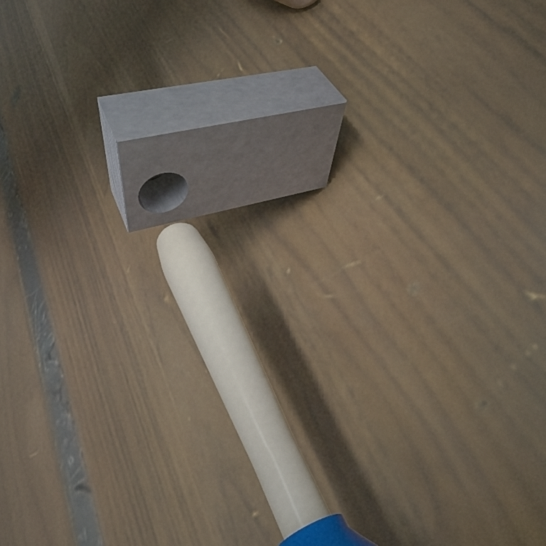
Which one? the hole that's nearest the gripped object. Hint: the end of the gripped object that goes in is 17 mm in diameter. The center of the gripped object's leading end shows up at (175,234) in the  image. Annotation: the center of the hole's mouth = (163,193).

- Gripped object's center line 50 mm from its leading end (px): (227,352)
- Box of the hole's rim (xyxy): [138, 172, 188, 212]
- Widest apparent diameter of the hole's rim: 52 px
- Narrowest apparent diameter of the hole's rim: 38 px
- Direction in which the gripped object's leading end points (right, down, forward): [-0.40, -0.72, 0.57]
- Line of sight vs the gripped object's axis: 47°
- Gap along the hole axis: 18 mm
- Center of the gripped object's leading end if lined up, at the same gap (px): (179,226)
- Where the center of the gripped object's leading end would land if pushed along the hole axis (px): (159,200)
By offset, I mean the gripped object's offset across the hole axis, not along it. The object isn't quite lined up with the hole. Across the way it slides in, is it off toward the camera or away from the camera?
away
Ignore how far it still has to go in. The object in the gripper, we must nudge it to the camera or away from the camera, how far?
To the camera, 3 mm.
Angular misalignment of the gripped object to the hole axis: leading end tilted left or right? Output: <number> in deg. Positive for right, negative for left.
1
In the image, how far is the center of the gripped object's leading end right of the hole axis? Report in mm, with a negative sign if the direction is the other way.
-2
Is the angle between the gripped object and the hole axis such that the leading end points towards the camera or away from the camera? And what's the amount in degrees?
Away, 1°
